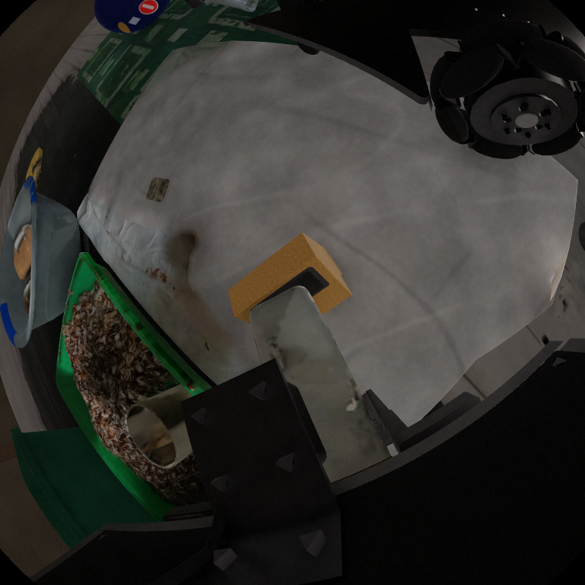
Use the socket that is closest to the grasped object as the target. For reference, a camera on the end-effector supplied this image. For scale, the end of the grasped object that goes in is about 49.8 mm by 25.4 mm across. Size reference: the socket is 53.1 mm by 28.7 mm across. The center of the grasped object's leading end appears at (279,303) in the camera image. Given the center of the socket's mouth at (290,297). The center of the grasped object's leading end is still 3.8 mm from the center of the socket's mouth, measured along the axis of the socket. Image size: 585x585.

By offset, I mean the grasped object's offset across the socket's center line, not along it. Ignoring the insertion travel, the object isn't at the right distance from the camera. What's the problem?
It's too close to the camera.

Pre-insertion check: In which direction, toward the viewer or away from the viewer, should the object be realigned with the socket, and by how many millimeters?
Away from the viewer, 2.1 mm

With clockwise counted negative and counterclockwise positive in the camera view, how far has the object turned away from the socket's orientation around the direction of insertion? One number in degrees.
-14°

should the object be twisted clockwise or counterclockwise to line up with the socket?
counterclockwise

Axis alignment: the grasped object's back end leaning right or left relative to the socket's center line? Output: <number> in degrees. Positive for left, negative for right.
-1

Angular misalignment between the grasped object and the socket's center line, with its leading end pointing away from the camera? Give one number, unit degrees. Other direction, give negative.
0

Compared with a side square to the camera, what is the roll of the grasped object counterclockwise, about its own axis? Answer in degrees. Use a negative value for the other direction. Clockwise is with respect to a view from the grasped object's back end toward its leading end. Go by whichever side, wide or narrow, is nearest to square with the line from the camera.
9
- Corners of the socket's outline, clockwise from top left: (254,309), (307,269), (325,286), (275,320)
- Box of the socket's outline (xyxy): [254, 269, 325, 320]
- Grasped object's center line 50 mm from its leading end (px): (301,358)
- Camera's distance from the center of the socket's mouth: 21.4 cm
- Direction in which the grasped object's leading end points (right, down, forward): [-0.33, -0.72, 0.62]
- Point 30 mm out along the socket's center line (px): (302,327)
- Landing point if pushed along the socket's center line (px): (278,300)
